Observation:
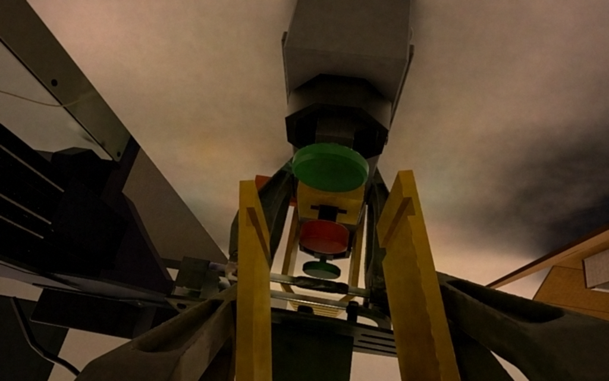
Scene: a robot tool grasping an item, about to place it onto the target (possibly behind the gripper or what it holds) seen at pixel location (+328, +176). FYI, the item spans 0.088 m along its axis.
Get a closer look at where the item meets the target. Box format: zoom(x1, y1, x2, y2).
zoom(150, 11, 520, 381)
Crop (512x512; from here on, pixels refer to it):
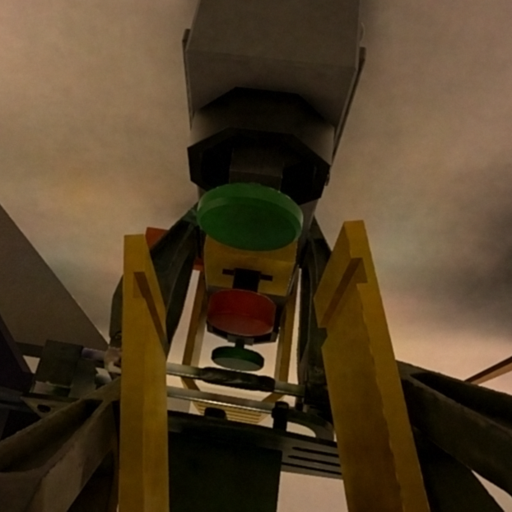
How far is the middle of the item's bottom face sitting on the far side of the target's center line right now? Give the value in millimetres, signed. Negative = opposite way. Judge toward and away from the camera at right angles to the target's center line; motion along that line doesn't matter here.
-1.7
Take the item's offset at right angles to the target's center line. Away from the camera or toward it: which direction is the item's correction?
Away from the camera.
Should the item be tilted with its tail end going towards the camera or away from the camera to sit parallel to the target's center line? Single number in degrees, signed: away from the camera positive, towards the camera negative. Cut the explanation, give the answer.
2
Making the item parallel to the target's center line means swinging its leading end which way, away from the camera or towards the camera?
towards
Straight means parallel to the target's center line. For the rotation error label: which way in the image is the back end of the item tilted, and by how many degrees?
Right, 13°
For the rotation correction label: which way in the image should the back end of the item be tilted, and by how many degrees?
Left, 13°
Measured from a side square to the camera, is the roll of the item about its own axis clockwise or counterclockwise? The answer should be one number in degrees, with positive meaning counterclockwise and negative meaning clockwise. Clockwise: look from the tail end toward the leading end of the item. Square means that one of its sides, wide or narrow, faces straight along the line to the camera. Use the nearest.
-4
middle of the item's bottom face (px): (241, 270)
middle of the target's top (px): (247, 229)
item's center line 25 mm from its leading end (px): (249, 355)
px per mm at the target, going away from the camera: 1.6
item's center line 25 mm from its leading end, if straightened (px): (227, 355)
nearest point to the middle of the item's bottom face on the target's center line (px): (240, 272)
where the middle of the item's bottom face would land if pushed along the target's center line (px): (248, 226)
